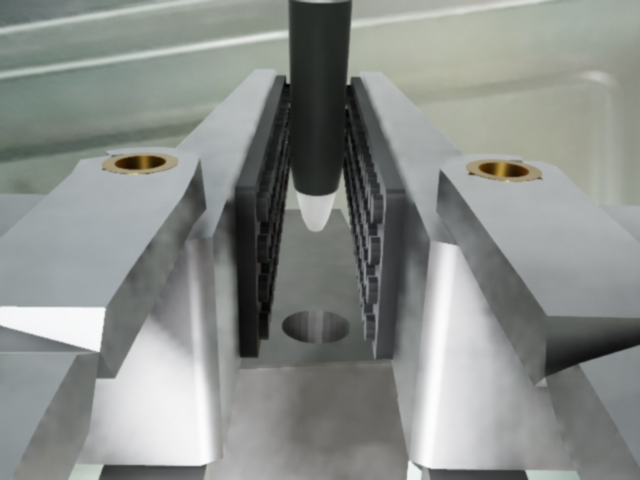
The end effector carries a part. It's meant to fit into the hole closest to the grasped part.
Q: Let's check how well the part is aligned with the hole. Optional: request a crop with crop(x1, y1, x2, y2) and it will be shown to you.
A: crop(130, 70, 490, 430)
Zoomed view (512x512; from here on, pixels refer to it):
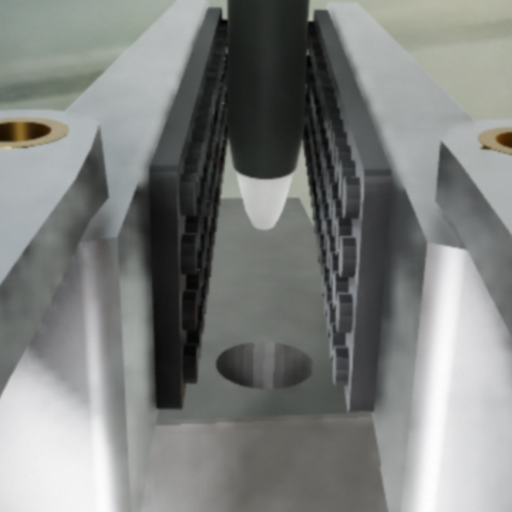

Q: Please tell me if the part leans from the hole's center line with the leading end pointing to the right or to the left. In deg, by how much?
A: Right, 0.7 deg

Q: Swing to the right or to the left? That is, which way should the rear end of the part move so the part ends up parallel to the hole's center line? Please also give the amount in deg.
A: Right, 0.7 deg

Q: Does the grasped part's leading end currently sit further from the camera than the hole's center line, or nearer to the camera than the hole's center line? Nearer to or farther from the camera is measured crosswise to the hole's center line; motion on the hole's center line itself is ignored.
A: Nearer

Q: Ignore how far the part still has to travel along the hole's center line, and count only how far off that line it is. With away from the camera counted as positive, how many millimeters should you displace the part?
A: 1.8 mm

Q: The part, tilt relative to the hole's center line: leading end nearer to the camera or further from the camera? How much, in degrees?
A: Further, 8.7 deg

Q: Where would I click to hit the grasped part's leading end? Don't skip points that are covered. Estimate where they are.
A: [263, 225]

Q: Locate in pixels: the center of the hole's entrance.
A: [265, 364]

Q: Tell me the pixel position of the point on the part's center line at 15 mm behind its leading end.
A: [265, 135]

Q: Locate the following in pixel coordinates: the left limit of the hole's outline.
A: [215, 362]

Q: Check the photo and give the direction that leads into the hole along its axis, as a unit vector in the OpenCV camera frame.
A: [-0.03, 0.94, 0.35]

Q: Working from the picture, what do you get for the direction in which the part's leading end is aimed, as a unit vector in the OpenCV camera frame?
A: [-0.02, 0.87, 0.49]

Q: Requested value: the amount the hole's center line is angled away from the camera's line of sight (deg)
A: 61.6 deg

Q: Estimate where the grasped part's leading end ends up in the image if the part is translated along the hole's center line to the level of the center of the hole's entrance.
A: [258, 369]
